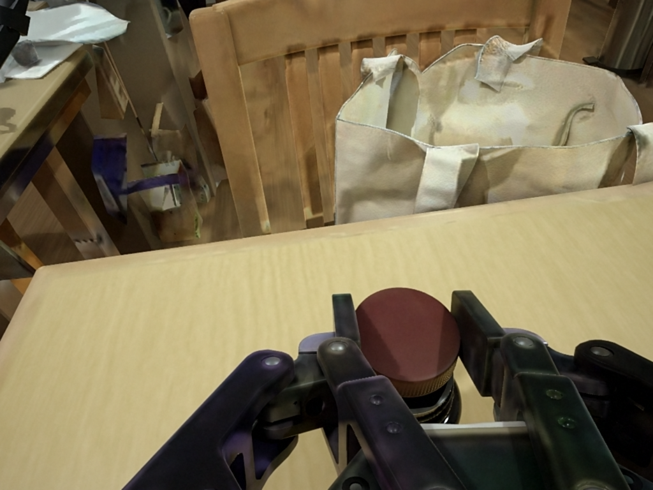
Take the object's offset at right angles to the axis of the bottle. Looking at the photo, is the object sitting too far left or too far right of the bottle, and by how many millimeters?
Too far left, 3 mm

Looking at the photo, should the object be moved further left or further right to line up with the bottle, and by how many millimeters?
Further right, 3 mm

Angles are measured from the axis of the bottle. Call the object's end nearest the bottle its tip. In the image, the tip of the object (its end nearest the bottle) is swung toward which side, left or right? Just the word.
left

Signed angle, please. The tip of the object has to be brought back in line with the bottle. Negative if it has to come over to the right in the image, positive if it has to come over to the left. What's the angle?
-5°

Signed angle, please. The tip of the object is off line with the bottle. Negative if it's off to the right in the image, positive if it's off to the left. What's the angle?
5°

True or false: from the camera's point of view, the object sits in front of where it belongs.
False

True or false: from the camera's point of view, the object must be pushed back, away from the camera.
False
